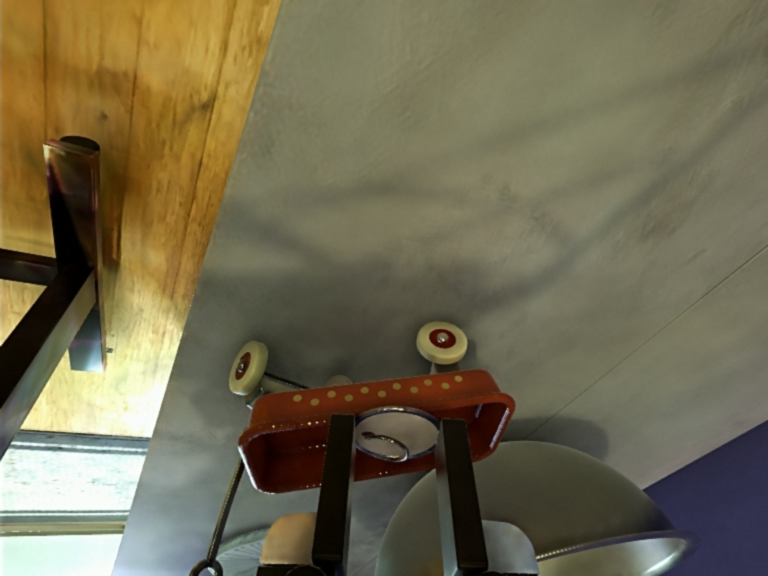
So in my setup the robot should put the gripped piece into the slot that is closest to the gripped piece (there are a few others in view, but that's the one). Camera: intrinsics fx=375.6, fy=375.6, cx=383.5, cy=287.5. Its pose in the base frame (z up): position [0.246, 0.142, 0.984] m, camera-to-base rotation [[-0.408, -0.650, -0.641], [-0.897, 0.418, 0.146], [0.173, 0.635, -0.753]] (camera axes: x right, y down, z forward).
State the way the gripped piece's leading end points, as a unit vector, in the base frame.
[-0.08, -0.17, -0.98]
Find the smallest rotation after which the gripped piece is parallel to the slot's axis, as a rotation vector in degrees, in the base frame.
[10, -5, 0]
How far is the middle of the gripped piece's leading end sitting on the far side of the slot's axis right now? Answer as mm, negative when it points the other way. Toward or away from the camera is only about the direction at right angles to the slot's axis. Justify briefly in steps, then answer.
Leading end at (393, 429), slot at (383, 449)
Gap along the axis ≈ 7.7 mm
Pushed straight in, it lands at (389, 408)
Its miss has a component of 38.2 px toward the camera
Scale that way ≈ 1.42 px/mm
Offset = 38.2 / 1.42 = 26.9 mm
=> -26.9
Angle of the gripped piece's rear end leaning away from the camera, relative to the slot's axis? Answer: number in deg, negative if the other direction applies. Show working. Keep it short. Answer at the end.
If it were straight, the gripped piece would be seen about 62° from end-on
It's seen about 61° from end-on
Its rear end leans 62 - 61 = 1° toward the camera, so its leading end points away from the camera
=> -1
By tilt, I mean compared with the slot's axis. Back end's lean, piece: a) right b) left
b
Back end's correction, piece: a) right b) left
a
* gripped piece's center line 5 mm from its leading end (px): (393, 444)
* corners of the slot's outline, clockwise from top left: (242, 436), (514, 400), (487, 458), (263, 493)
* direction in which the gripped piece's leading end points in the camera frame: [0.02, -0.64, 0.76]
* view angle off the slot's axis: 64°
